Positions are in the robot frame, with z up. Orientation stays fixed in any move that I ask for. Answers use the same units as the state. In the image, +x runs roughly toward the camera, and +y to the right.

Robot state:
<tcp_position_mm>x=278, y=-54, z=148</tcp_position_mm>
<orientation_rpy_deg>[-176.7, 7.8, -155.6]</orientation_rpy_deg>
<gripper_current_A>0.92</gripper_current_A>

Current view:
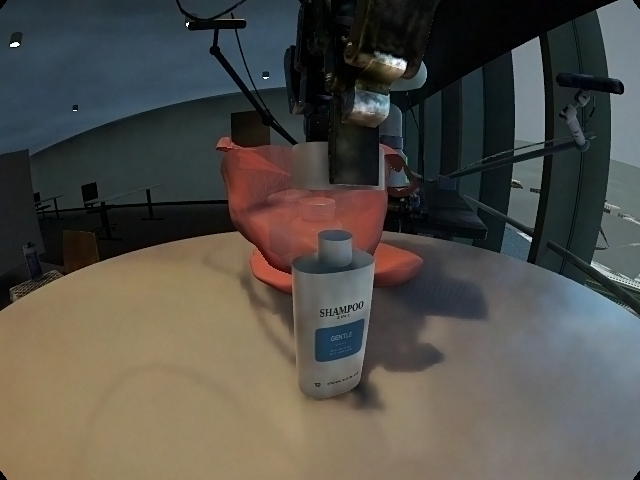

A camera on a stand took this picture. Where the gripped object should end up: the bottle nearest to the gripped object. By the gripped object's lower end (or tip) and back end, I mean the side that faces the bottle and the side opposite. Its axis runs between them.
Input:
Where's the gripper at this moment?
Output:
x=278, y=-54, z=148
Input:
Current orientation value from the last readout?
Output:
[-176.7, 7.8, -155.6]
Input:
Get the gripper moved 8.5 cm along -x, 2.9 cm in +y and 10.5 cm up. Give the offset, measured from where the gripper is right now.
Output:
x=-85, y=29, z=105
